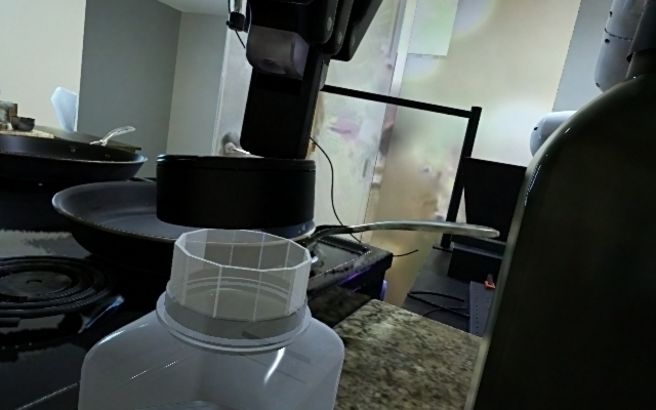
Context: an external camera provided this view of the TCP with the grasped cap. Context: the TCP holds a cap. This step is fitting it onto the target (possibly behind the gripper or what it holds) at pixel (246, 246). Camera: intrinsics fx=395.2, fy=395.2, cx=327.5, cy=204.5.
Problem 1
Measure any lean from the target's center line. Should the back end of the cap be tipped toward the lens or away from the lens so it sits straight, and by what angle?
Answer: Toward the lens, 4°
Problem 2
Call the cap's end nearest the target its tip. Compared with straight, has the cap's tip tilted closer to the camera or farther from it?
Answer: Closer to the camera.
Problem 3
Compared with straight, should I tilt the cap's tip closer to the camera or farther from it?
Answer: Farther from the camera.
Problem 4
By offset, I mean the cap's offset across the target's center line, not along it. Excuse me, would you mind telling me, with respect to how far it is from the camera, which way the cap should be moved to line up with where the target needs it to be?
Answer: Nearer the camera
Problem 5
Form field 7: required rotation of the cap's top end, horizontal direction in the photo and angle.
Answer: Right, 7°
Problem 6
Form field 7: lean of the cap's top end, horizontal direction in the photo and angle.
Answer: Left, 7°
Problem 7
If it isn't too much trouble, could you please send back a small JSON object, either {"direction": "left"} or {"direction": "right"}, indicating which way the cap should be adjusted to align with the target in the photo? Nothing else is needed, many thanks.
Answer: {"direction": "right"}
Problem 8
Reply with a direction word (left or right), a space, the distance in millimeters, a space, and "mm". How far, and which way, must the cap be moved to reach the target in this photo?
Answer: right 4 mm
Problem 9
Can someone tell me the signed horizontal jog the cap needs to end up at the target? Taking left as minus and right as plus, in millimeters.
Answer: +4 mm
